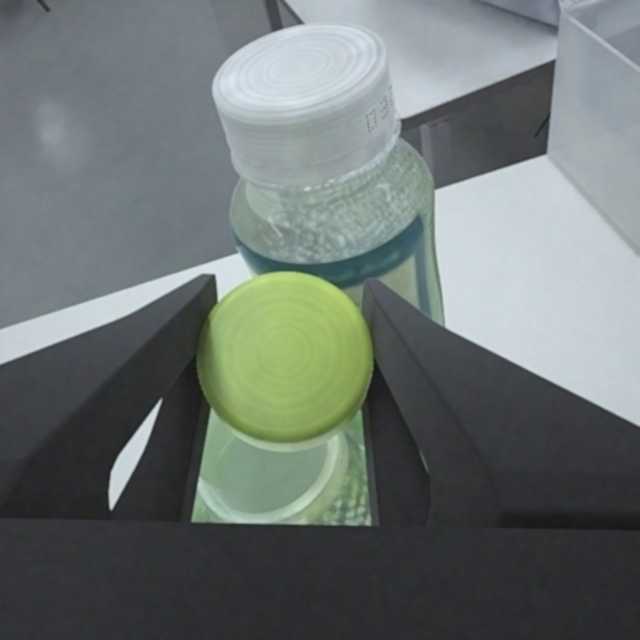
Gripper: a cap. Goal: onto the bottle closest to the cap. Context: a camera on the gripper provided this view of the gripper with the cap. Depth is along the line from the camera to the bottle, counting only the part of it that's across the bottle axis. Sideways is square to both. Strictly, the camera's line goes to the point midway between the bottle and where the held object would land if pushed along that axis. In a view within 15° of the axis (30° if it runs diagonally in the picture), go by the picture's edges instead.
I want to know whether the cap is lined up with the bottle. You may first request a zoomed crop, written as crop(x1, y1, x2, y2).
crop(100, 240, 440, 580)
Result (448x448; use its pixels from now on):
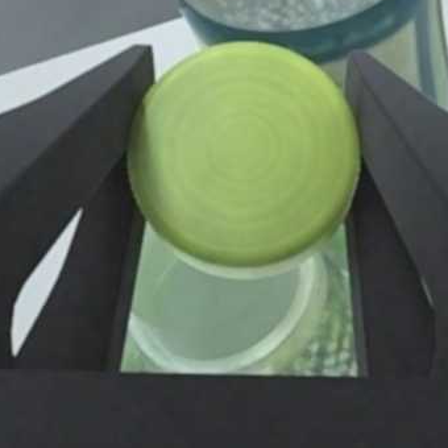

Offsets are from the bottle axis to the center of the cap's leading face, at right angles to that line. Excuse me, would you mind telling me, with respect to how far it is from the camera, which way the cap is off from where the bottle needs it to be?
Too far from the camera

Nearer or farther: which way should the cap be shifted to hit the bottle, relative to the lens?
Nearer

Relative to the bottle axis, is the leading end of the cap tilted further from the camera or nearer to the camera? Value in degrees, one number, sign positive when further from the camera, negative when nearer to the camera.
25

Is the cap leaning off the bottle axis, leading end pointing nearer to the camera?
no

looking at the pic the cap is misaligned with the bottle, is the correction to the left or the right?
to the left

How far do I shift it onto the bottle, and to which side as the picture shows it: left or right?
10.9 mm to the left

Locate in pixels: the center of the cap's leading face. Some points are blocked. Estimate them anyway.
(246, 168)

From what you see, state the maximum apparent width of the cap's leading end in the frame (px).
218 px

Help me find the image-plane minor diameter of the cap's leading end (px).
211 px

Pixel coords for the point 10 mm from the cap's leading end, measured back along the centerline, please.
(244, 150)

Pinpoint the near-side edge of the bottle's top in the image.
(229, 318)

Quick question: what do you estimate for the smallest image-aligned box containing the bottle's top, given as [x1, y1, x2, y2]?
[111, 170, 284, 329]

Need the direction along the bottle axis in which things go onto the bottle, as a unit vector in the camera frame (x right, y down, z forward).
[0.20, 0.63, 0.75]

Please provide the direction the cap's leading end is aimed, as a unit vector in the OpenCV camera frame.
[-0.02, 0.30, 0.95]

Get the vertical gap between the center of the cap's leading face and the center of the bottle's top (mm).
7.7 mm

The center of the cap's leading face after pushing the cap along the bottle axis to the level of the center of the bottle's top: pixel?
(259, 198)
